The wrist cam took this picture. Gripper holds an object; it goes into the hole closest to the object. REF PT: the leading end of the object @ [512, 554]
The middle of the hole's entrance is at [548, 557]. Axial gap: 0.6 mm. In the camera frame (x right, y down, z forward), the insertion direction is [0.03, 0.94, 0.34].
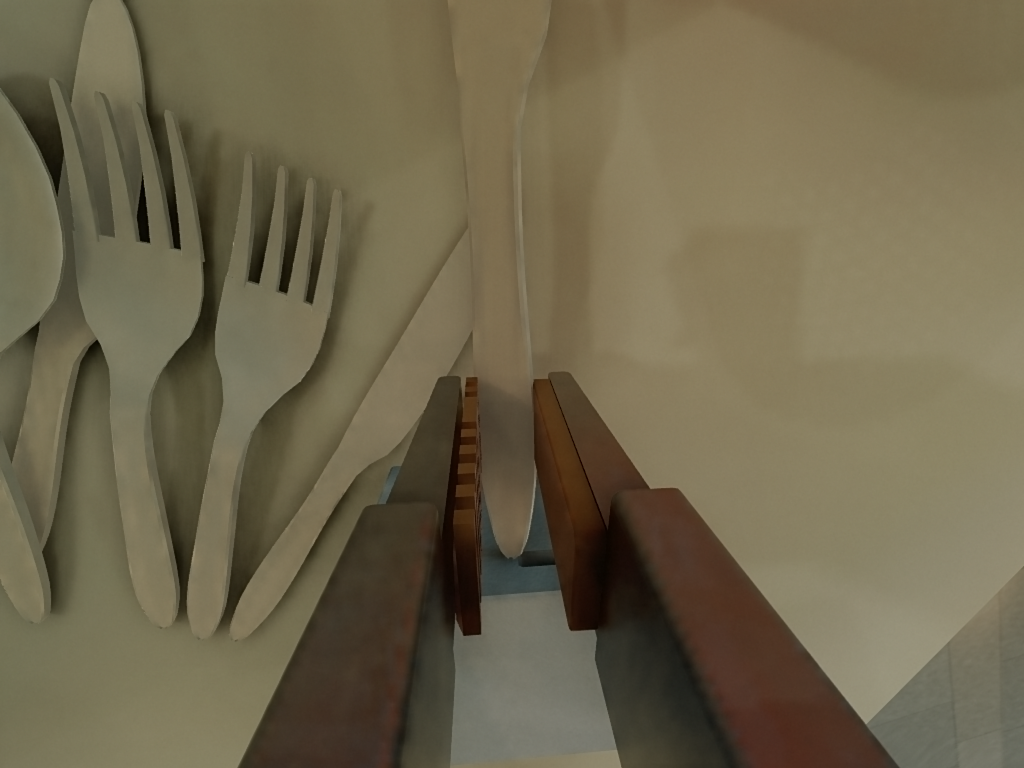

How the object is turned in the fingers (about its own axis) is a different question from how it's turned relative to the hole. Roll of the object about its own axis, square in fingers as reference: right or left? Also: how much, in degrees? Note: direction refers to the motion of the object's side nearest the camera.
Left, 19.3°

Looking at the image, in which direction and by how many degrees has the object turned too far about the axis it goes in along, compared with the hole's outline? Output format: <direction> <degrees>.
clockwise 19.1

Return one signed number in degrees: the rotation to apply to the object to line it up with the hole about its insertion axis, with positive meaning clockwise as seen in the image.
-19.1

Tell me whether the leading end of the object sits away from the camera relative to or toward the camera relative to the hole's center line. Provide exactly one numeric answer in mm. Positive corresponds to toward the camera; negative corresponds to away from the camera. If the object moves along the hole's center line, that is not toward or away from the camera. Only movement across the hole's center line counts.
-0.3

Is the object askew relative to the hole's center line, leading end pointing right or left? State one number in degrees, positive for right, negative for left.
0.6

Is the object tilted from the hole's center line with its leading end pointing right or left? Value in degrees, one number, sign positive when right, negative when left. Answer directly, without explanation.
0.6

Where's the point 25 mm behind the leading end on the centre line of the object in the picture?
[506, 447]

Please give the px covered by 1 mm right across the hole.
4.9

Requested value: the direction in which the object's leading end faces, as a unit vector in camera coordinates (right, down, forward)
[0.04, 0.94, 0.34]

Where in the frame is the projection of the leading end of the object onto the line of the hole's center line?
[548, 555]

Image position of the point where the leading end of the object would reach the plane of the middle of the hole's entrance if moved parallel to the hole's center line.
[512, 556]
